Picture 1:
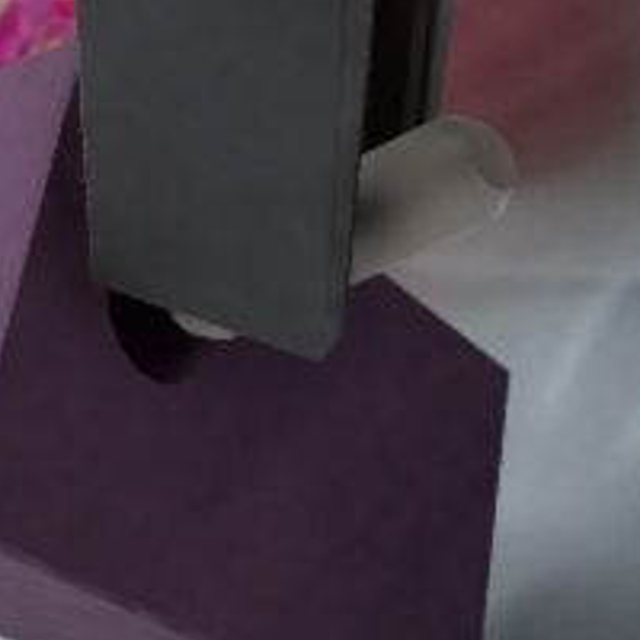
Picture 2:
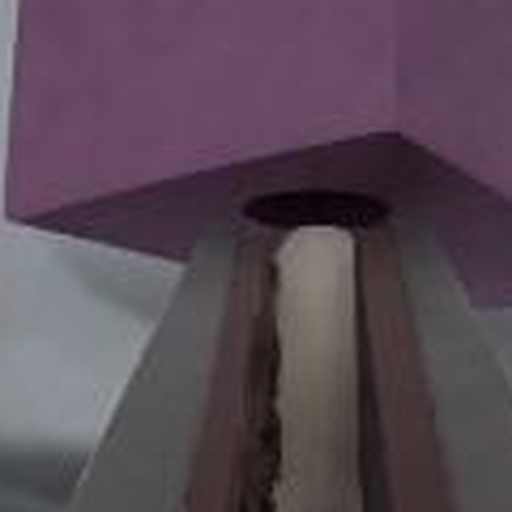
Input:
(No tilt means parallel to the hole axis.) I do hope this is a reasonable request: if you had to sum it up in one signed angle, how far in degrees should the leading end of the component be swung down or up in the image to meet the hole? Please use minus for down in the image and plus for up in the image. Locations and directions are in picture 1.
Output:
+11°

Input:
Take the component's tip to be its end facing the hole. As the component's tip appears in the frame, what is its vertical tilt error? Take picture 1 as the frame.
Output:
Tip tilted down

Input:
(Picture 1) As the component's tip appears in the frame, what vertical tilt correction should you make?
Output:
Tip tilted up

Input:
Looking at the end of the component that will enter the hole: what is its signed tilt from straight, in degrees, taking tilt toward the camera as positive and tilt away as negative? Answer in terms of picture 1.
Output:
-5°

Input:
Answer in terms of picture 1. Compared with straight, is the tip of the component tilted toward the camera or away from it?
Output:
The tip is tilted 5° away from the camera.

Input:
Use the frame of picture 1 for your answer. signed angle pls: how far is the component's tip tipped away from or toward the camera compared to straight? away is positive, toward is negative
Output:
+5°
